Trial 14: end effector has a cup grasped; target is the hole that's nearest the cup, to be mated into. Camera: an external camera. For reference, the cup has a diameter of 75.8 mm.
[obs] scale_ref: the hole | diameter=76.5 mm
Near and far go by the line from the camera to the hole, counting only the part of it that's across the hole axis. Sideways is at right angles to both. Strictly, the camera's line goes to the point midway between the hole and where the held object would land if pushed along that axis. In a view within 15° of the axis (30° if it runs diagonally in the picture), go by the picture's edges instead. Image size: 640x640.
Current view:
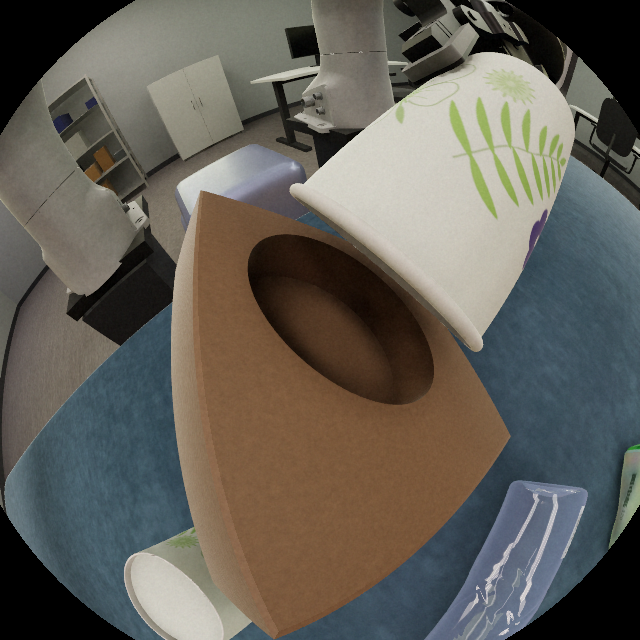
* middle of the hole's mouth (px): [355, 303]
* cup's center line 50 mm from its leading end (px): [472, 162]
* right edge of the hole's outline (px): [434, 375]
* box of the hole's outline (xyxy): [248, 234, 433, 404]
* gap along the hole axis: 15 mm
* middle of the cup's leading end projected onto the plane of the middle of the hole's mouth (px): [356, 303]

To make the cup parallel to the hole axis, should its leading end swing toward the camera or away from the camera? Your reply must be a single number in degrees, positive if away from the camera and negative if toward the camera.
17

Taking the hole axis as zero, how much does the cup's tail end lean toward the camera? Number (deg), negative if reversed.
-17
